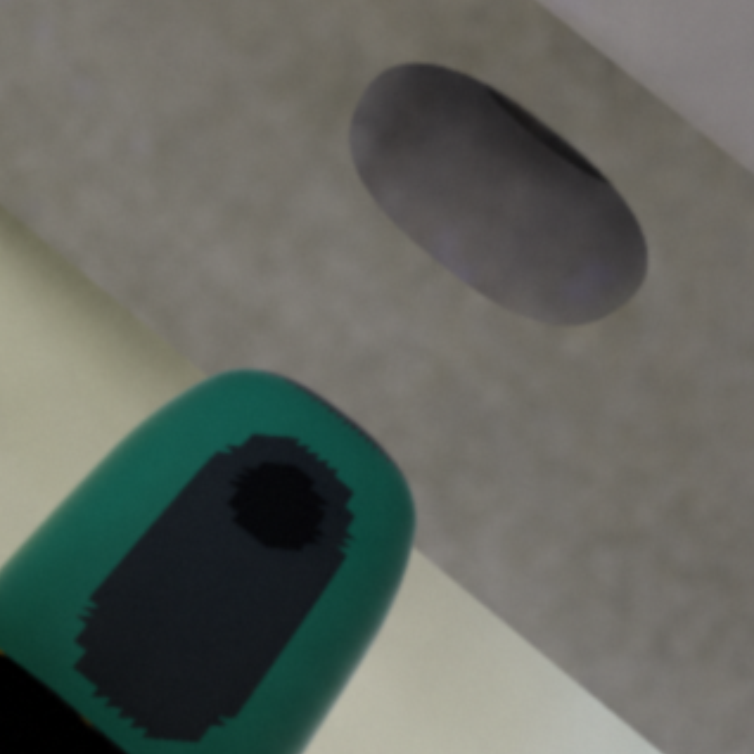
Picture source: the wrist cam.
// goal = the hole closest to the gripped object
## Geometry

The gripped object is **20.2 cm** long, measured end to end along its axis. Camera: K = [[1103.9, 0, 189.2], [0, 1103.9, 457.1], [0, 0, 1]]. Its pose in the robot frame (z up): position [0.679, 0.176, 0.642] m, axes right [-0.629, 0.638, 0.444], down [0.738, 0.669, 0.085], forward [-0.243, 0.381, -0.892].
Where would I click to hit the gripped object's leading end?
[333, 425]
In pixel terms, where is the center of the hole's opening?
[487, 204]
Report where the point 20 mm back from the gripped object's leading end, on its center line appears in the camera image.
[200, 596]
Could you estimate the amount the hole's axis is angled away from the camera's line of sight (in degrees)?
56.7
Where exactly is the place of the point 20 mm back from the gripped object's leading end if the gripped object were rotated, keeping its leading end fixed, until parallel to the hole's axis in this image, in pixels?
[196, 594]
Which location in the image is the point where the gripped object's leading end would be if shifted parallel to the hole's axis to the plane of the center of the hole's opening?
[495, 228]
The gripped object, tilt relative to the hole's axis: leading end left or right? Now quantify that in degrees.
1.2° left
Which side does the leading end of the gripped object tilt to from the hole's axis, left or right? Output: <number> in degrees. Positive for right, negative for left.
-1.2
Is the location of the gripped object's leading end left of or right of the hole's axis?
Right
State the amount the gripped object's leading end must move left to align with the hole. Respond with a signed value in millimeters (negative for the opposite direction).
2.0
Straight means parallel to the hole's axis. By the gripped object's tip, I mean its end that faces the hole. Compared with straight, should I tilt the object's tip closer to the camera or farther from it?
Closer to the camera.
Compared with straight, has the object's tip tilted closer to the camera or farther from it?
Farther from the camera.
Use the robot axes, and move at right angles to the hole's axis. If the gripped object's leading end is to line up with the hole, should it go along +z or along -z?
+z
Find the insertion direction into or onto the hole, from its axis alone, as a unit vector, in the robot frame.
[-1.00, 0.00, 0.00]
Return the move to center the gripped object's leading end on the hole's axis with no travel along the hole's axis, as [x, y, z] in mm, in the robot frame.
[0.0, -2.9, 1.1]
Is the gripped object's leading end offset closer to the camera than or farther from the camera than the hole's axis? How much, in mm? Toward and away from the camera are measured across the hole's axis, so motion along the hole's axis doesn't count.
2.3 mm farther
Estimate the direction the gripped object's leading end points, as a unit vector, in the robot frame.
[-1.00, -0.01, -0.03]
